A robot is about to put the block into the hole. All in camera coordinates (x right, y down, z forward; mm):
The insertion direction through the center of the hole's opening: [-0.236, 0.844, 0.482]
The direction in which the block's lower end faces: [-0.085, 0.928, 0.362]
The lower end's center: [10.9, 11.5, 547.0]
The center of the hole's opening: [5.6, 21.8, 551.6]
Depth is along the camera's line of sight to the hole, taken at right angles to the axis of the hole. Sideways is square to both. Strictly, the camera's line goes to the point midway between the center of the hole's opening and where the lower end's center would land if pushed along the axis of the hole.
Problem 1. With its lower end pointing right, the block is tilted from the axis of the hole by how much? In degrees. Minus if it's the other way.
10
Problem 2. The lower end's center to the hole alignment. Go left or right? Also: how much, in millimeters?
2 mm left
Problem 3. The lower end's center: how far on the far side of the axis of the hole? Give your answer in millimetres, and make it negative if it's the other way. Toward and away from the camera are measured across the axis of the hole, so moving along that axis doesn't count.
1
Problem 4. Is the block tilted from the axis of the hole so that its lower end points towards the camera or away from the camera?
towards
